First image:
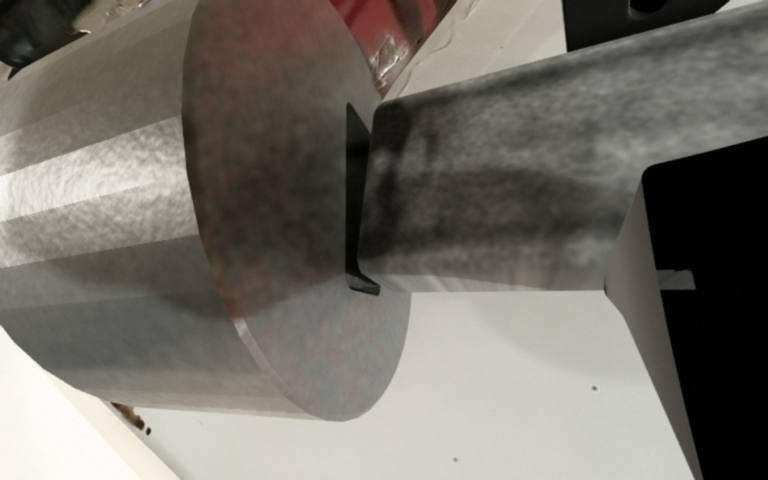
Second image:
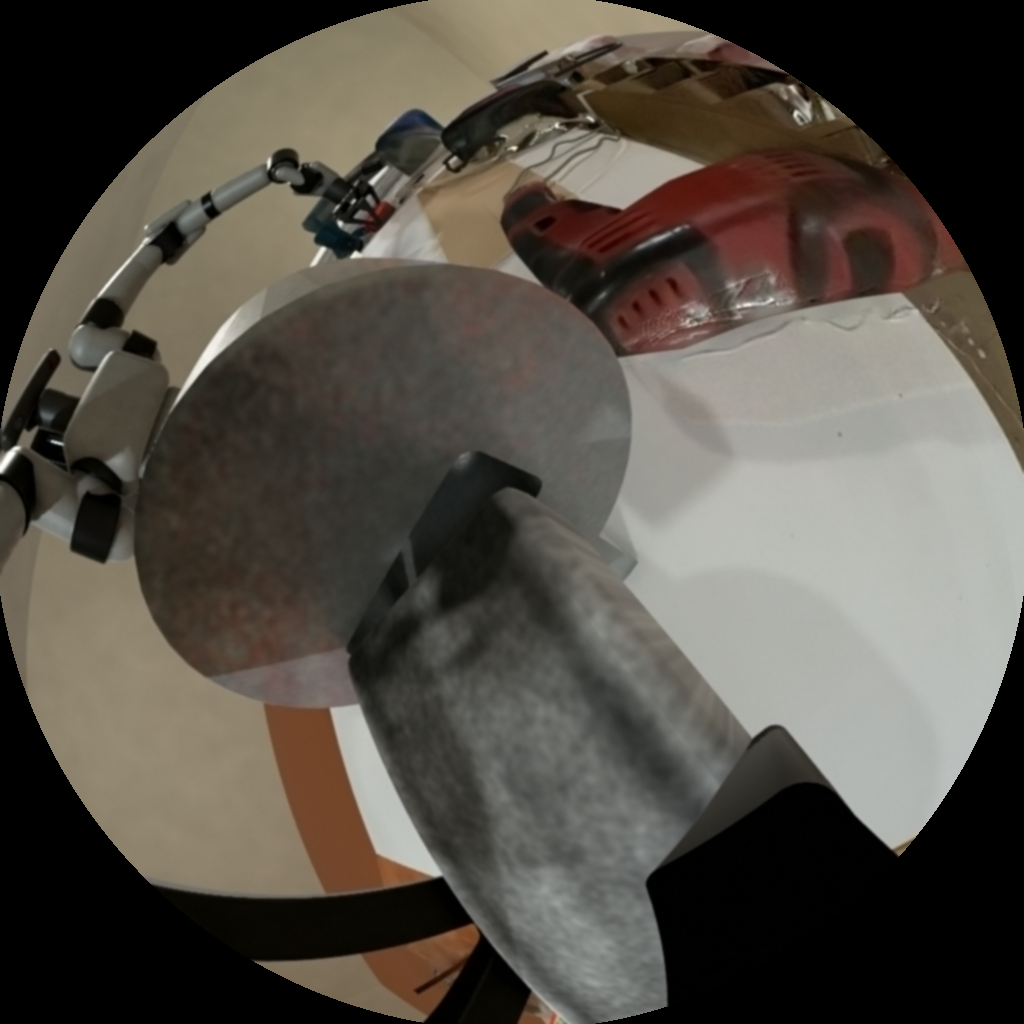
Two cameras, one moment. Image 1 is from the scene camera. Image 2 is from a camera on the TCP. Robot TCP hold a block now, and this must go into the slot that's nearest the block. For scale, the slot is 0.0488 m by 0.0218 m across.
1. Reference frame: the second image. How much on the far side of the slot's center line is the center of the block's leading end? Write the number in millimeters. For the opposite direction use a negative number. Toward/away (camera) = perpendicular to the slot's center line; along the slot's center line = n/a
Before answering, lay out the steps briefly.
The second image: leading end at [446, 591], slot at [437, 575]
The first image: leading end at [378, 197], slot at [364, 200]
Let g be the gap along the axis, d the offset away from the second image's camera, and s the offset to the right in the second image
s ≈ -0.3 mm
In the second image it looks 3.3 mm out along the axis: 0.83 g + 0.56 d = 3.3
In the first image it looks -0.2 mm across the axis (down is positive): 0.9 d - 0.44 s = -0.2
Solving: g = 4.2 mm, d = -0.4 mm
Final answer: -0.4

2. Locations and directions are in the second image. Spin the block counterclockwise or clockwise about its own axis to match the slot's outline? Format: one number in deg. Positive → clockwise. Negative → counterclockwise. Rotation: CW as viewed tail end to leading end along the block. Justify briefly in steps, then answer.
Across its leading end, its midline runs from [381, 658] to [534, 498]
Matched to the slot, that would run from [392, 658] to [524, 493]
So it's rolled about 7° clockwise
Final answer: -7

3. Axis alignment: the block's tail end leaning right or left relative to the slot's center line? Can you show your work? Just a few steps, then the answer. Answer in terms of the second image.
Leading end at [446, 591]
50 mm back along its center line: [609, 850]
If it were straight, that would be at [633, 833]
The difference has a component of 28.8 px left
At about 7.22 px/mm, that's 28.8 / 7.22 = 4.0 mm
Its tail end leans asin(4.0 / 50) = 5° that way, so its leading end points right
Final answer: left

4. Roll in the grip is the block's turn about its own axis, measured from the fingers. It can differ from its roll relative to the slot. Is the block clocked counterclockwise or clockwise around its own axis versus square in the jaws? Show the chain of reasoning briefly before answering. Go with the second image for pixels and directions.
Across its leading end, its midline runs from [381, 658] to [534, 498]
Square in the fingers, that would run from [391, 658] to [525, 493]
So it's rolled about 7° clockwise
Final answer: clockwise
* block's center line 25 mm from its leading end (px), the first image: [478, 183]
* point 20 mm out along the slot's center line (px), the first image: [439, 187]
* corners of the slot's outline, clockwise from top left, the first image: [346, 96], [376, 143], [380, 297], [345, 288]
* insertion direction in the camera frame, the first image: [-0.94, 0.12, 0.31]
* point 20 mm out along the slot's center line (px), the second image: [496, 662]
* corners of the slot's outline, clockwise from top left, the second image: [465, 444], [547, 481], [424, 648], [341, 655]
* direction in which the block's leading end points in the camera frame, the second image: [-0.50, -0.64, 0.59]
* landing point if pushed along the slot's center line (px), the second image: [435, 574]
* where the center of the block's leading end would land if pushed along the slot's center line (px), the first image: [363, 199]
